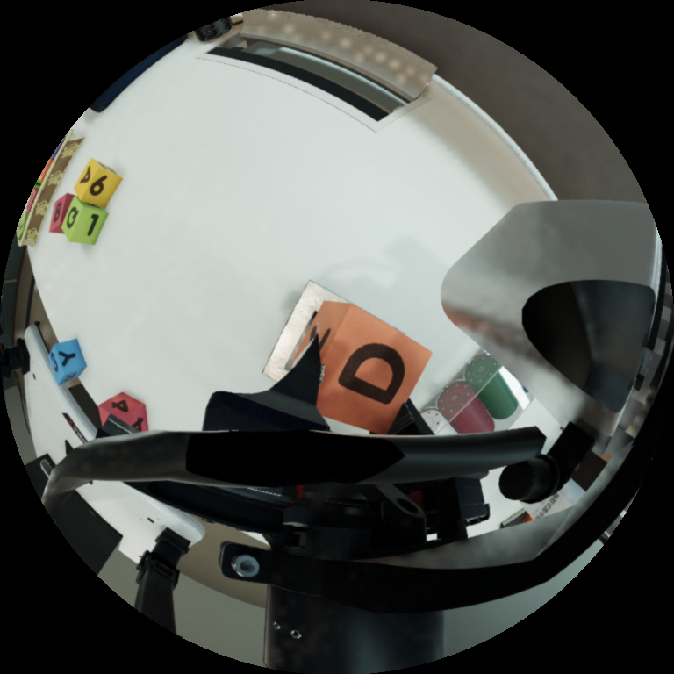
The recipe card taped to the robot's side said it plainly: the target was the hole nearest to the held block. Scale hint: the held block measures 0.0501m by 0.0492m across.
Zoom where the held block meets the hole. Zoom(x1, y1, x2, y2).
zoom(240, 230, 470, 460)
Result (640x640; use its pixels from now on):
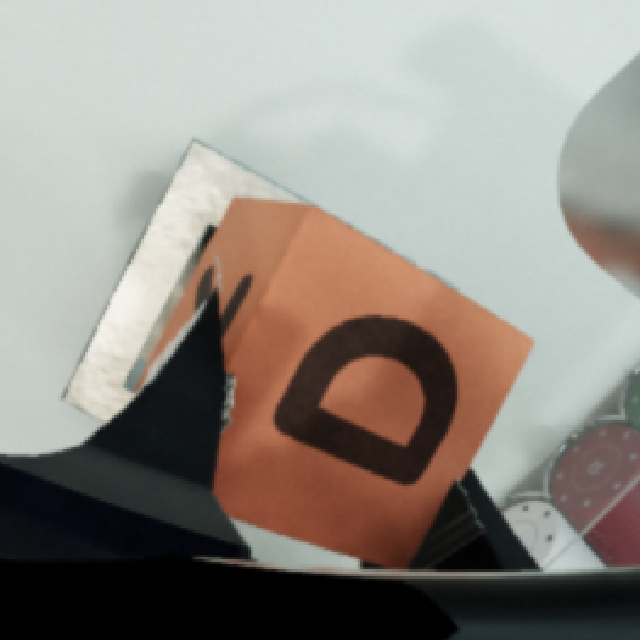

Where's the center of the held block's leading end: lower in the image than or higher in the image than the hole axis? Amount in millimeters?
Higher, 9.0 mm

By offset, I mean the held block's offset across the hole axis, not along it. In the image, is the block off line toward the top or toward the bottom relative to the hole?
Toward the top

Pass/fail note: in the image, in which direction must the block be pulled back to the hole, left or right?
Left

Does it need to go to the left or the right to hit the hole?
left

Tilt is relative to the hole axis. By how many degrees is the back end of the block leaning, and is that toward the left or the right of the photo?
15°, toward the right.

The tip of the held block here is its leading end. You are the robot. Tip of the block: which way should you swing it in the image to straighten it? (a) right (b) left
a

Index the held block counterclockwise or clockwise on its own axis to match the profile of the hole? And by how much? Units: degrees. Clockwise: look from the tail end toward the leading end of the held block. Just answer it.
0 deg

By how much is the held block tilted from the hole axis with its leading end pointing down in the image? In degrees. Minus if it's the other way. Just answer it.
0

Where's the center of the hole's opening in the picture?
[248, 353]

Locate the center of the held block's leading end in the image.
[276, 340]

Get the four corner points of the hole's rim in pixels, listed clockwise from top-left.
[207, 222], [378, 316], [286, 471], [121, 387]

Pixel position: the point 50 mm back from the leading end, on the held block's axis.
[365, 412]

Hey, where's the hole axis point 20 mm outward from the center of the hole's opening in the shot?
[248, 374]

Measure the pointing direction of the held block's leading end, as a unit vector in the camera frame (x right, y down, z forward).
[-0.28, -0.17, 0.94]

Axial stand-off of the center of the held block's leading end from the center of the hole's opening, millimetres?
Unclear at this size: about 20 to 38 mm. A closer look would settle it.
